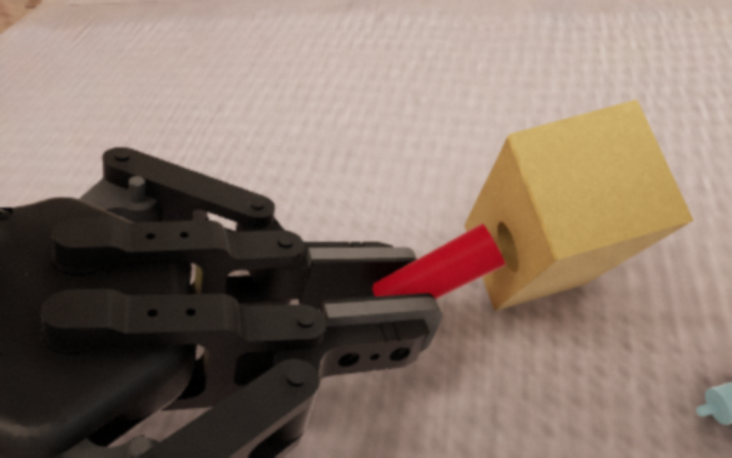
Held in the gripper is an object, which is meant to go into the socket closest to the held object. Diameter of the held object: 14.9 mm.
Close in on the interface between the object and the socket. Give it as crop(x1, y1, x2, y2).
crop(360, 140, 560, 340)
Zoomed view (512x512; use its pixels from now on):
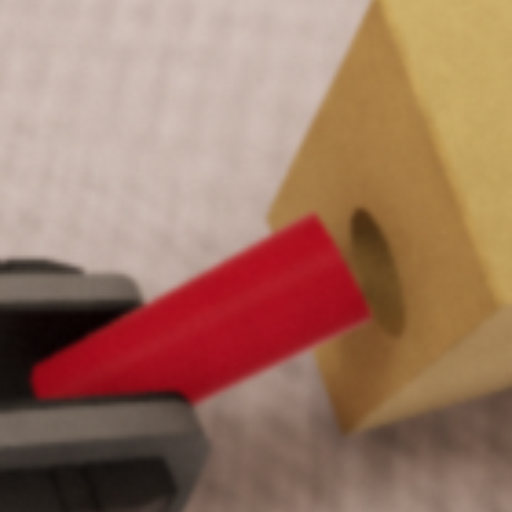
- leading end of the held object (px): (342, 264)
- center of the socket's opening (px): (377, 273)
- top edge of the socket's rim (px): (357, 208)
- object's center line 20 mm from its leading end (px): (197, 340)
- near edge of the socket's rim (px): (396, 268)
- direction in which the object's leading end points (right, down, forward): [0.87, -0.47, -0.12]
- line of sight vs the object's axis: 87°
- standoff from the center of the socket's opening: 4.0 mm
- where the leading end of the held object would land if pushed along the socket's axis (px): (373, 256)
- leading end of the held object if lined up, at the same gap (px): (345, 282)
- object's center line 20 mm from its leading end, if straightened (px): (186, 309)
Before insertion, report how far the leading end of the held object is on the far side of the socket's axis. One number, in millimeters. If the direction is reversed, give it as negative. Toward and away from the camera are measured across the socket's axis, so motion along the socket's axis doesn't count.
-0.8
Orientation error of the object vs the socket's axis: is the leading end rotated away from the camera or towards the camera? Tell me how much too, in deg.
12° towards
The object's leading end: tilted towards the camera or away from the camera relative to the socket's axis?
towards
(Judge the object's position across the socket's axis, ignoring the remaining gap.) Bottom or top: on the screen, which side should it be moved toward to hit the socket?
bottom
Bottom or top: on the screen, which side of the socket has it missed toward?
top
